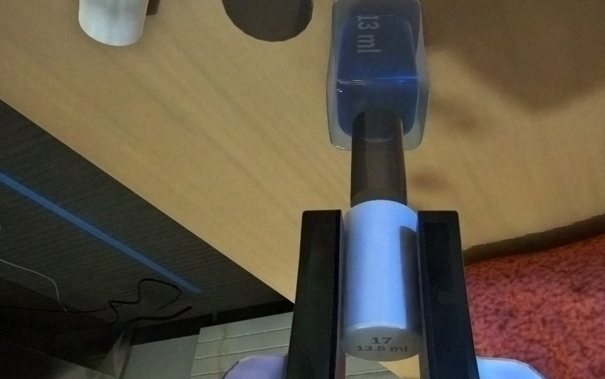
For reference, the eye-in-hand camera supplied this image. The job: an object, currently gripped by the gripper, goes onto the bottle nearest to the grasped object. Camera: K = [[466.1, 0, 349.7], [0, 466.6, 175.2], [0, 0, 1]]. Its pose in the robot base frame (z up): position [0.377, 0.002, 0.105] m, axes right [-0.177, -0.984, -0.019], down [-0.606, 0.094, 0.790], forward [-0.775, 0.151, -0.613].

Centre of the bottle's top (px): [378, 204]
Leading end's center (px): [380, 224]
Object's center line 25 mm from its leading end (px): [381, 332]
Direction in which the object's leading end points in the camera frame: [0.03, -0.73, 0.69]
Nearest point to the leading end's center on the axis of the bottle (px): [379, 225]
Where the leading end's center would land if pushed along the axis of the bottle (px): [379, 203]
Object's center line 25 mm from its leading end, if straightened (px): [383, 337]
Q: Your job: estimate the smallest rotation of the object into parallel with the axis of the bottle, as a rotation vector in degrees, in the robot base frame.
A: [0, -5, 0]
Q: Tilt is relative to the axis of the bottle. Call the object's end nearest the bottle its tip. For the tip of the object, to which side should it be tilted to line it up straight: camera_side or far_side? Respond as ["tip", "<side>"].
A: ["tip", "camera_side"]
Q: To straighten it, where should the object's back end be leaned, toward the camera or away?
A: It should be leaned away from the camera.
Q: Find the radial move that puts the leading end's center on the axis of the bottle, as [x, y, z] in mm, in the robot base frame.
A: [-0.3, 0.3, 0.0]
